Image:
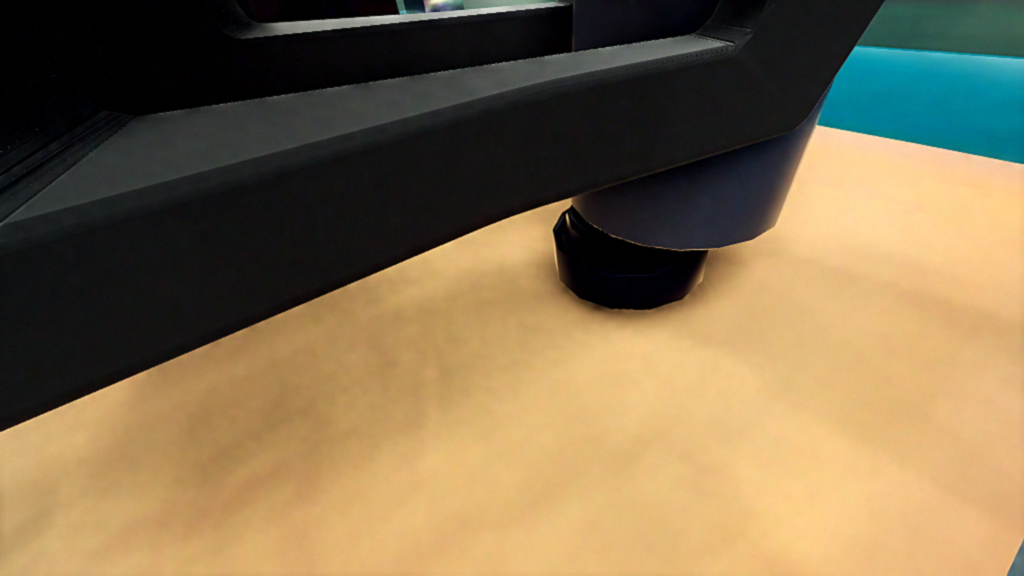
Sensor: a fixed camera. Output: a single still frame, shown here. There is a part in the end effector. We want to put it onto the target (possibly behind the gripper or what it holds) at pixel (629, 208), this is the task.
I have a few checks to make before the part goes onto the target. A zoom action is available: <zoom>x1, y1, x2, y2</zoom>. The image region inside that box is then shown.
<zoom>510, 0, 920, 410</zoom>
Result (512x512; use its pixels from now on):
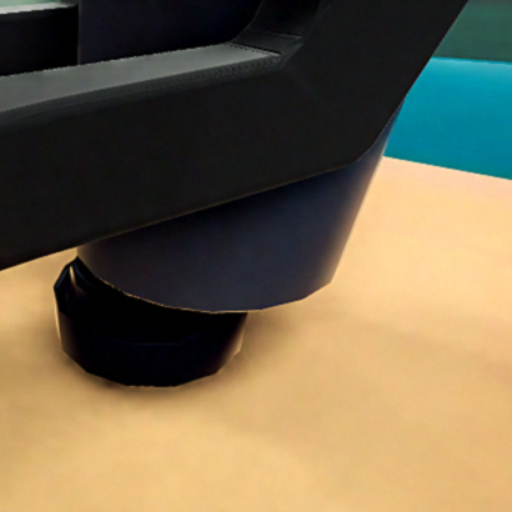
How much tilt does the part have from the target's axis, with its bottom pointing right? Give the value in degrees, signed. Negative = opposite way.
-3
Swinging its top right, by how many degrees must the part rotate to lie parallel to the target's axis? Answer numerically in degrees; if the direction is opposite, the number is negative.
-3
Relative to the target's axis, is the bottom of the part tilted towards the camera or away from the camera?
towards
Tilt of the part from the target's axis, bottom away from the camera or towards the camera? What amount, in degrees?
towards, 2 deg
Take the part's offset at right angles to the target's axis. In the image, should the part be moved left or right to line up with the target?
Left
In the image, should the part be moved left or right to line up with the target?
Left
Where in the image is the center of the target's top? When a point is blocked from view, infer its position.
[149, 260]
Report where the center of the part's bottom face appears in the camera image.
[198, 245]
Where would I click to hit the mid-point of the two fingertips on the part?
[278, 44]
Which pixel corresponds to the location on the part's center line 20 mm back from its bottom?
[232, 63]
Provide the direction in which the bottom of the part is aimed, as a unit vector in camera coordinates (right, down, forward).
[0.07, 0.77, 0.64]
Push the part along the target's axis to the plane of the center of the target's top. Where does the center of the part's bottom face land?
[197, 256]
